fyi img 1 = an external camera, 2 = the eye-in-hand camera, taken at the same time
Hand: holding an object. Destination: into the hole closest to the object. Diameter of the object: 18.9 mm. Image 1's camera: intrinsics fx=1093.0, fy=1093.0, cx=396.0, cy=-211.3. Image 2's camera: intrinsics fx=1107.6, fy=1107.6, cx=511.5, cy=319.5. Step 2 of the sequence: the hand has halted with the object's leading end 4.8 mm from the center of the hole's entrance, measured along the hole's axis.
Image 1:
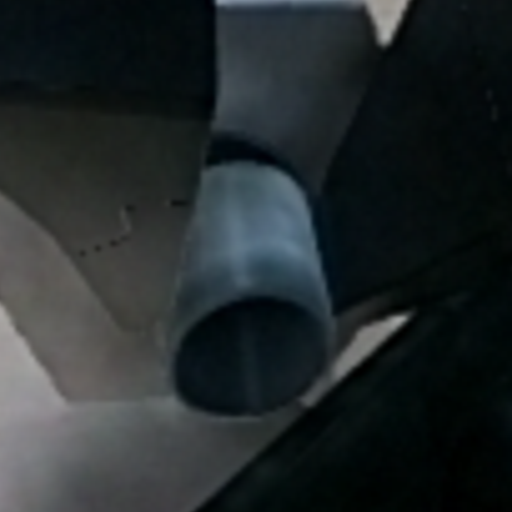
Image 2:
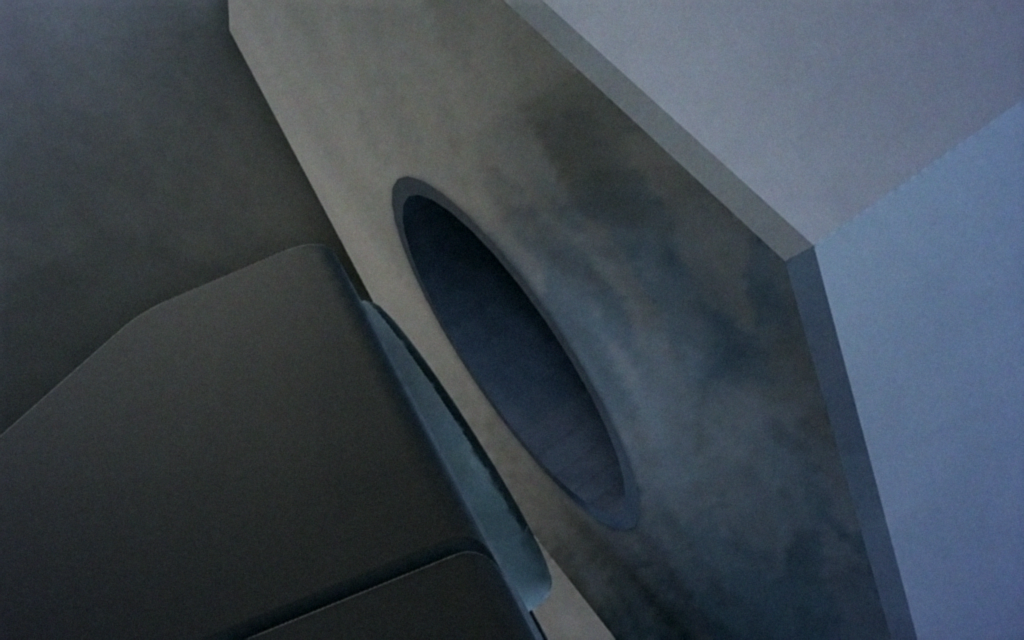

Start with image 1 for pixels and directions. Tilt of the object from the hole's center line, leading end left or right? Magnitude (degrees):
left, 0.4°
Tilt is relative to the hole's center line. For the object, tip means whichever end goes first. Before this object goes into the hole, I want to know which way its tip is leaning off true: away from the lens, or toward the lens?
Toward the lens
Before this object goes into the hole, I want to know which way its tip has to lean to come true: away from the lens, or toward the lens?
Away from the lens
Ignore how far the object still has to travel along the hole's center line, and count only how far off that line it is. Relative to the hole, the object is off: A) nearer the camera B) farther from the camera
A
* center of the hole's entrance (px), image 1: (213, 209)
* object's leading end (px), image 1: (233, 222)
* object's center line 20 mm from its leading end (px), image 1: (248, 346)
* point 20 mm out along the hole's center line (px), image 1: (223, 316)
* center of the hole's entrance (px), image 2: (507, 357)
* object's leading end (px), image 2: (461, 441)
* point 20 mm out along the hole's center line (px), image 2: (192, 568)
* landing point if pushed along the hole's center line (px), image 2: (532, 394)
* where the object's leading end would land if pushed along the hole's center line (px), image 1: (230, 199)
